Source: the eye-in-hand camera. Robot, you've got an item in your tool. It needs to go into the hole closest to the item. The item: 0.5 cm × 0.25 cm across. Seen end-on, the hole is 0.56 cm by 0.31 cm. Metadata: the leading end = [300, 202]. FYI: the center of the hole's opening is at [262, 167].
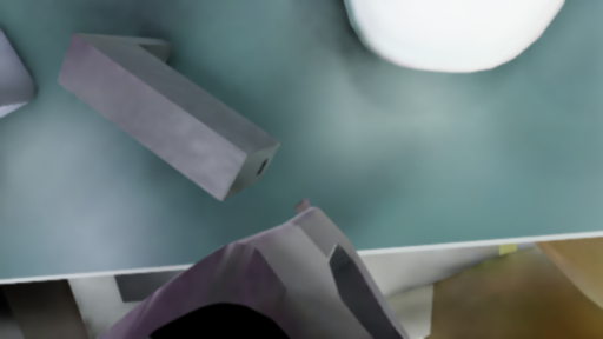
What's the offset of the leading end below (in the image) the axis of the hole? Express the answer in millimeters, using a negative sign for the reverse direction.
2
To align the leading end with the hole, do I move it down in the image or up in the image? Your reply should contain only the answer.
up
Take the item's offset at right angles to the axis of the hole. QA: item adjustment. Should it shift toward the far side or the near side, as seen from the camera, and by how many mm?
Near side, 3 mm
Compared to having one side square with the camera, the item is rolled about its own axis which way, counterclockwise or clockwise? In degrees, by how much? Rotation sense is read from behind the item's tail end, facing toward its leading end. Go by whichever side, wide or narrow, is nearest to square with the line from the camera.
Hard to tell from this view: probably between 18° counterclockwise and 48° counterclockwise. A closer look or another angle would help.
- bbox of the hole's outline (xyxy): [256, 158, 268, 175]
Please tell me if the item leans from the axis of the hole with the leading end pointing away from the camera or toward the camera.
away
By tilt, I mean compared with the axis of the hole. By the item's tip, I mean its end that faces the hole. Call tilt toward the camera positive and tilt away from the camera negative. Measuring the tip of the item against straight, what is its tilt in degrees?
-8°
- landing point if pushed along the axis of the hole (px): [260, 174]
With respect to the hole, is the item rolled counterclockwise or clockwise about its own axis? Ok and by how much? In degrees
Can't tell exactly from this view: probably between 26° clockwise and 5° counterclockwise. A closer look or another angle would help.
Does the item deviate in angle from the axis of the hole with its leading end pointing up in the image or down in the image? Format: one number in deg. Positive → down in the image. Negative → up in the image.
-22
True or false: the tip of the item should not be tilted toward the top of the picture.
True
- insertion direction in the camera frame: [-0.82, -0.56, 0.14]
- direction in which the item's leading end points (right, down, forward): [-0.53, -0.80, 0.27]
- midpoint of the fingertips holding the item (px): [318, 233]
